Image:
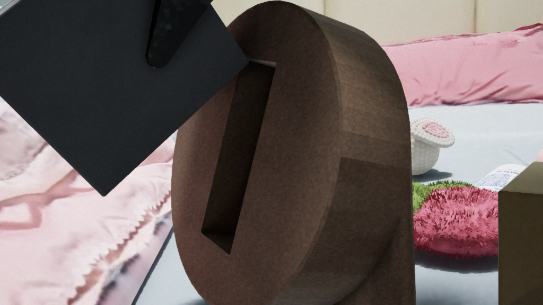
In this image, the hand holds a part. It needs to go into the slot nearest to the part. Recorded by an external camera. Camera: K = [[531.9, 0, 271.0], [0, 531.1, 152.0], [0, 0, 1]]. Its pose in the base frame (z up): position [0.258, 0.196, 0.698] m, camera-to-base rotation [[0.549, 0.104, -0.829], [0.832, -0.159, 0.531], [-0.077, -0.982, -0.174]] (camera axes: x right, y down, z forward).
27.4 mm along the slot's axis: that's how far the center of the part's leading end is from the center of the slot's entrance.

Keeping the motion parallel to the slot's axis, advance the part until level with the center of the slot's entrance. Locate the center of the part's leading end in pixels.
(225, 132)
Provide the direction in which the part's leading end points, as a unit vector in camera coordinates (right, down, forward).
[0.50, 0.70, 0.51]
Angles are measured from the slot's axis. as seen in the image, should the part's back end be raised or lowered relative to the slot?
it should be lowered.
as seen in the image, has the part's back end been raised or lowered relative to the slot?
it's been raised.
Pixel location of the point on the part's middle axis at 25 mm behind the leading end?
(129, 75)
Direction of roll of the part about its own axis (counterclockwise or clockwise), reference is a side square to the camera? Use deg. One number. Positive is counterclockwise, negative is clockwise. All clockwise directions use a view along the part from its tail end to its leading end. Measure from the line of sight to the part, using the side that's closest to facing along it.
+11
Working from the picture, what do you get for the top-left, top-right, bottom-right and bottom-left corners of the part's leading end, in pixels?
(85, 179), (220, 57), (251, 62), (104, 198)
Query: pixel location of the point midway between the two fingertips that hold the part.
(140, 63)
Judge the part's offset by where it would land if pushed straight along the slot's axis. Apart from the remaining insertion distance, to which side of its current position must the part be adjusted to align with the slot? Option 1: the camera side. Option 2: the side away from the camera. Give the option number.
1
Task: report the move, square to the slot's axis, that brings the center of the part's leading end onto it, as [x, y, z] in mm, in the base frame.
[13.0, -2.4, -7.6]
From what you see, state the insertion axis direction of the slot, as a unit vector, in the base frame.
[0.00, 0.95, -0.31]
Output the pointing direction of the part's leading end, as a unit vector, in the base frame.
[-0.08, 0.58, -0.81]
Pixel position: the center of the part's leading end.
(168, 121)
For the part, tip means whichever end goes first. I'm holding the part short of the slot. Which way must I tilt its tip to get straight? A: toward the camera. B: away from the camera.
A
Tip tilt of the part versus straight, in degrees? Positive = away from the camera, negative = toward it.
+5°
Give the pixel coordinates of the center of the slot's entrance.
(236, 152)
